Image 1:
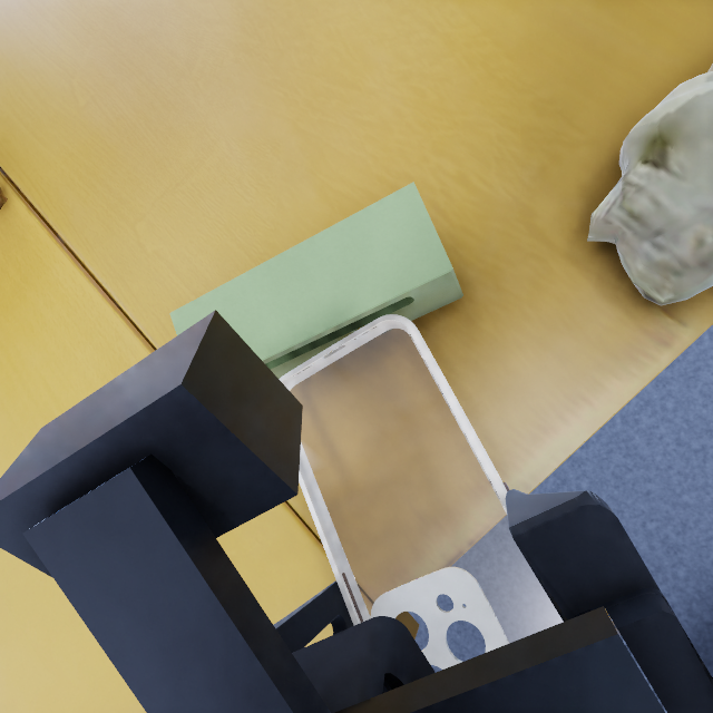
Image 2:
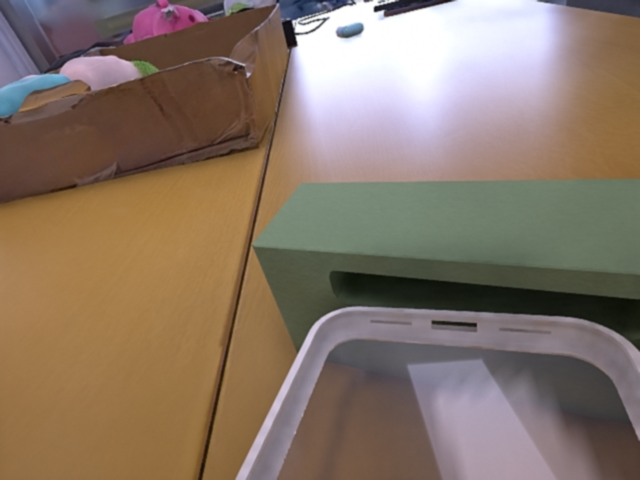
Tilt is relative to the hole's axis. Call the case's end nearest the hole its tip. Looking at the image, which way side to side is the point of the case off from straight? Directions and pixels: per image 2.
Left

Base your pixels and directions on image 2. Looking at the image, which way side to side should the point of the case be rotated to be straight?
Right

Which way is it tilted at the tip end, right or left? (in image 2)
left

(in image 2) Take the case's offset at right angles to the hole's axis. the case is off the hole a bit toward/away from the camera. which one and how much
away, 4.3 mm

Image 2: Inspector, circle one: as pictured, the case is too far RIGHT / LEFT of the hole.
Left

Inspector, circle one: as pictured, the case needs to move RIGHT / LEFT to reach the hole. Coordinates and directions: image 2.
Right

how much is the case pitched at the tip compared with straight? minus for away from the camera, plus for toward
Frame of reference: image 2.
-11°
